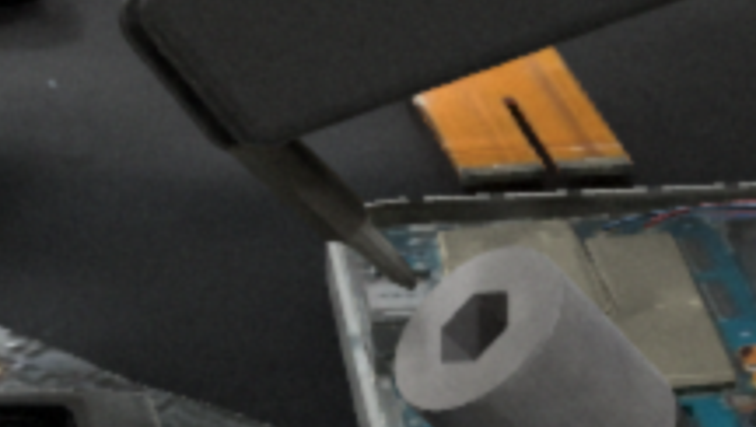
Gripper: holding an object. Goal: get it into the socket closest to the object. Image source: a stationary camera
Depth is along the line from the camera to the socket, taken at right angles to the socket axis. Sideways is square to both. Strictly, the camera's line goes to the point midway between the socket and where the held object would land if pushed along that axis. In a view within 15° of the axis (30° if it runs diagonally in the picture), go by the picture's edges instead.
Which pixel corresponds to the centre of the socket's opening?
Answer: (474, 326)

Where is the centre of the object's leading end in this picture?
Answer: (412, 284)

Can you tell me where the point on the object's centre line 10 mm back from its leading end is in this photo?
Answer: (341, 218)

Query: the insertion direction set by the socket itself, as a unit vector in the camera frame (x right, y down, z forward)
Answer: [0.58, 0.58, 0.57]

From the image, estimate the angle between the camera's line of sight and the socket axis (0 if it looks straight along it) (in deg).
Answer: 55

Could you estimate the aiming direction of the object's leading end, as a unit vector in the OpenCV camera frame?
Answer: [0.56, 0.54, 0.63]

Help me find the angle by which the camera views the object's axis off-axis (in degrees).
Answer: 52

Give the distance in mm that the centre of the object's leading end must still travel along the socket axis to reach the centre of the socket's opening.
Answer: 0.7 mm

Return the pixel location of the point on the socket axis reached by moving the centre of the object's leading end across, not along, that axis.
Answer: (469, 321)

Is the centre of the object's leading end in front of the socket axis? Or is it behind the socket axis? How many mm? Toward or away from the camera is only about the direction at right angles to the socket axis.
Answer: 9.5 mm behind

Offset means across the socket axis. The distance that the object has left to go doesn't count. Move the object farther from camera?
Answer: No

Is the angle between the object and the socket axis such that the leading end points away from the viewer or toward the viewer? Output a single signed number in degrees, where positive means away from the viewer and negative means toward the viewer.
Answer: 4

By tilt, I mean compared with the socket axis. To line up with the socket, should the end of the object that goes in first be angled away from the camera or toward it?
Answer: toward

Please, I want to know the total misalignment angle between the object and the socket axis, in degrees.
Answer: 5
